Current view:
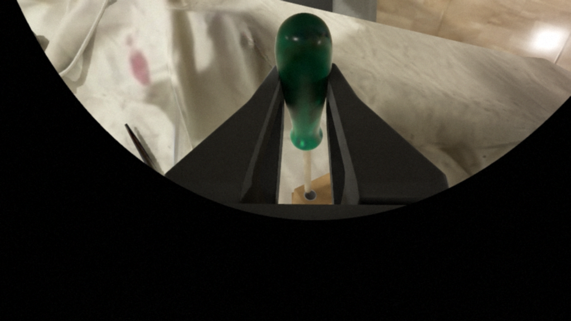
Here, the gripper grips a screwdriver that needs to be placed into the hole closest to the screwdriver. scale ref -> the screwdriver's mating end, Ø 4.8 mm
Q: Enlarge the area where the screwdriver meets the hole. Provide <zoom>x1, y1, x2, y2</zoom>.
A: <zoom>260, 130, 360, 230</zoom>
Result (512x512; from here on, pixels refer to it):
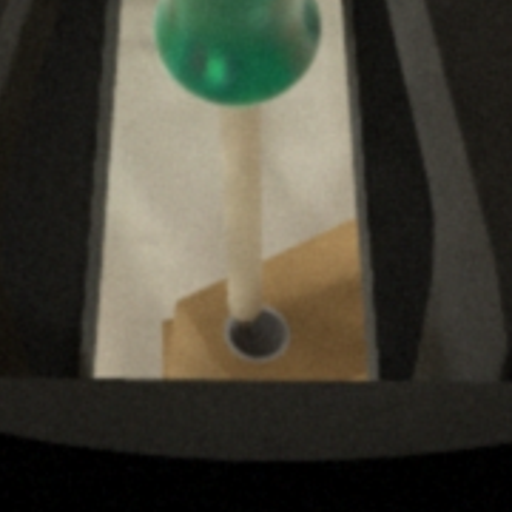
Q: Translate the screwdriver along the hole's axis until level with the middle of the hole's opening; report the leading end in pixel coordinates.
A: (244, 331)
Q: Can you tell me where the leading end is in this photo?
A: (246, 323)
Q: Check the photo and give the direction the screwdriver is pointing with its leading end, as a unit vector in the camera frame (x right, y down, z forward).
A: [0.07, 0.47, 0.88]
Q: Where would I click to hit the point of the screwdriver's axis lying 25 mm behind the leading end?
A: (244, 253)
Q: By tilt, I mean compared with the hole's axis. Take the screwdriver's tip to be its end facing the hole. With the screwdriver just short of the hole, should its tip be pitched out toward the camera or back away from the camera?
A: Out toward the camera
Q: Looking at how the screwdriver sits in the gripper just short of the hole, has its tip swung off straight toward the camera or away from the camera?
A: Its tip has swung 11° away from the camera.
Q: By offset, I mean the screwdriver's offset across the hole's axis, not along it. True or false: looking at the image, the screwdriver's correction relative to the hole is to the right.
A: True
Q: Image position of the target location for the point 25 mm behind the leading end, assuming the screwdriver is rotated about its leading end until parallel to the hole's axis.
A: (262, 226)
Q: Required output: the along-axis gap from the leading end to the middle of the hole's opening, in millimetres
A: 2.0
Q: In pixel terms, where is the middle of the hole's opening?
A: (257, 332)
